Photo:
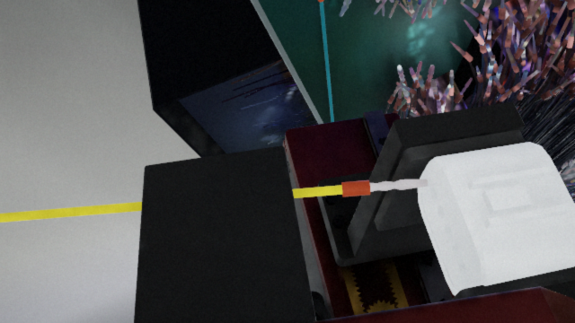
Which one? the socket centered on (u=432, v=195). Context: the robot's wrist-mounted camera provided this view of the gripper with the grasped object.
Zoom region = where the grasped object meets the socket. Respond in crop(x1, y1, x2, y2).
crop(320, 130, 470, 280)
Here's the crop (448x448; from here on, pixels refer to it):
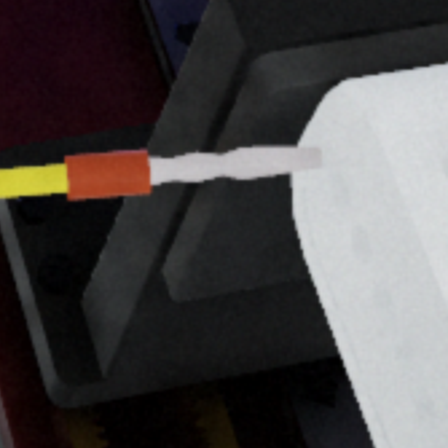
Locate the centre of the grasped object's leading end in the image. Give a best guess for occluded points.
[320, 157]
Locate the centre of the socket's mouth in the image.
[337, 194]
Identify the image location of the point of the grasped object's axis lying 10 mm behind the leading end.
[176, 169]
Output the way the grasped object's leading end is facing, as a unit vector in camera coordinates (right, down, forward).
[1.00, -0.08, -0.03]
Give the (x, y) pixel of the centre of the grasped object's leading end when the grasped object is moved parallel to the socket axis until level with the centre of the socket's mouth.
[339, 153]
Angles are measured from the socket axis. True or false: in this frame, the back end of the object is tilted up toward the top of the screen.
True
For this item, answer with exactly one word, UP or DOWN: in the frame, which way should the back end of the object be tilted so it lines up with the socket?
DOWN
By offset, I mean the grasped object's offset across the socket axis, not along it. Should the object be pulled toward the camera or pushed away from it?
pushed
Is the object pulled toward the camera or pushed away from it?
pulled
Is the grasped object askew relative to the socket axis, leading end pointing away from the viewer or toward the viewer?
toward
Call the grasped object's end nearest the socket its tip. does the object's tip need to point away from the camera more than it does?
yes
